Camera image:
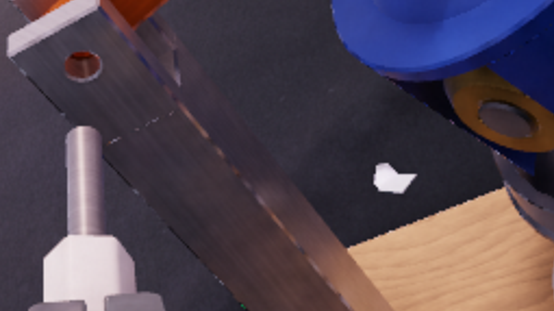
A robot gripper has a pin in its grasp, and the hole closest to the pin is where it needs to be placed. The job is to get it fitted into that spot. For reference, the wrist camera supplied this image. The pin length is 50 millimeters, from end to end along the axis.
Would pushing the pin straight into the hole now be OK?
Yes. It's lined up and straight, so guide it straight in.

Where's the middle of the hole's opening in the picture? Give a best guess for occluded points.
[82, 65]

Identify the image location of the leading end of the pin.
[83, 135]

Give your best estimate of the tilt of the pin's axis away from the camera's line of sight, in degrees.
44

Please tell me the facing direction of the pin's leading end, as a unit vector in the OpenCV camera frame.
[0.04, -0.74, 0.67]

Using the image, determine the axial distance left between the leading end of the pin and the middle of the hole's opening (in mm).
18

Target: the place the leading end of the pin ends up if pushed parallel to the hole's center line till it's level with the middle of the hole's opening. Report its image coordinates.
[81, 65]
